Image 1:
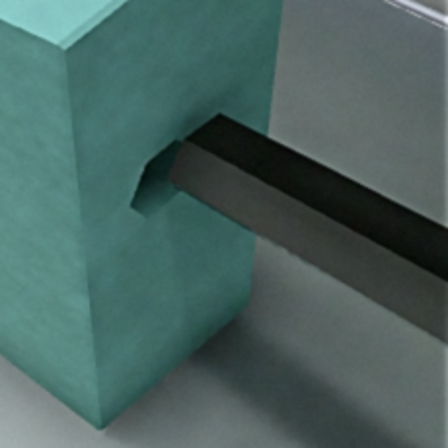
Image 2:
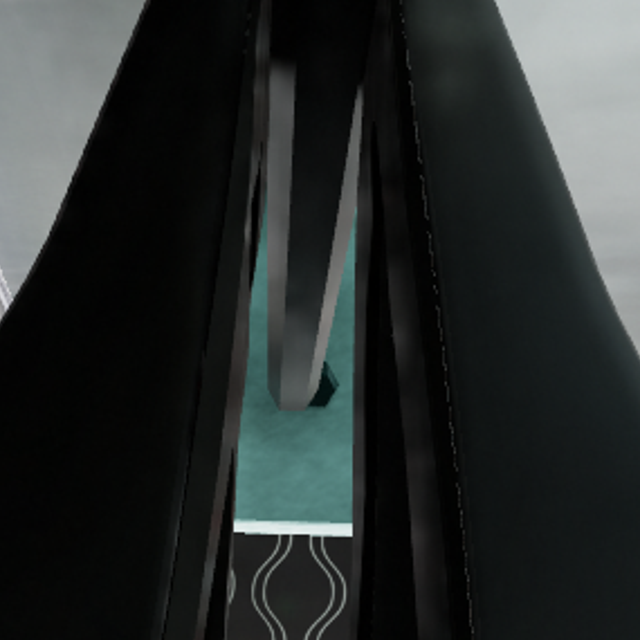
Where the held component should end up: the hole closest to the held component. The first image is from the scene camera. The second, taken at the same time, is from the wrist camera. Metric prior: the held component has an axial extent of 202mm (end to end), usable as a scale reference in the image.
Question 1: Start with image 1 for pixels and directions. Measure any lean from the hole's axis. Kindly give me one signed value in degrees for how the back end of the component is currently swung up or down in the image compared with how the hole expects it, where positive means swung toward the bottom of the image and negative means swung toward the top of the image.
+2°

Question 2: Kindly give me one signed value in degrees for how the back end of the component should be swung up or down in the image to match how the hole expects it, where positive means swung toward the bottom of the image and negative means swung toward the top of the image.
-2°

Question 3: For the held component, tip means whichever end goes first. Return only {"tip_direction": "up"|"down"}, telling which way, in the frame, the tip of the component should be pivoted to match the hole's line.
{"tip_direction": "down"}

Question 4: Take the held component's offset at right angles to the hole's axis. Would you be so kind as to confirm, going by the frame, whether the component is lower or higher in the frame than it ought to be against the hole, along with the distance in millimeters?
Higher, 3.7 mm

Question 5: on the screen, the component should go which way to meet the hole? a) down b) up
a

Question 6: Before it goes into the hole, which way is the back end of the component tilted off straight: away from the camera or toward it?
The back end is tilted 2° toward the camera.

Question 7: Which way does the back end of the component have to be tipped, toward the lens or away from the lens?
Away from the lens

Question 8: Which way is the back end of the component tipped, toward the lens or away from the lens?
Toward the lens

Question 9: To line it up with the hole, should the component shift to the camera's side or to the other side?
the camera's side

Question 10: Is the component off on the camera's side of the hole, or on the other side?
the other side

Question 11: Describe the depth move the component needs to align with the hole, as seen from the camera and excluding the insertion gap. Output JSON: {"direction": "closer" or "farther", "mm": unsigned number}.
{"direction": "closer", "mm": 1.0}
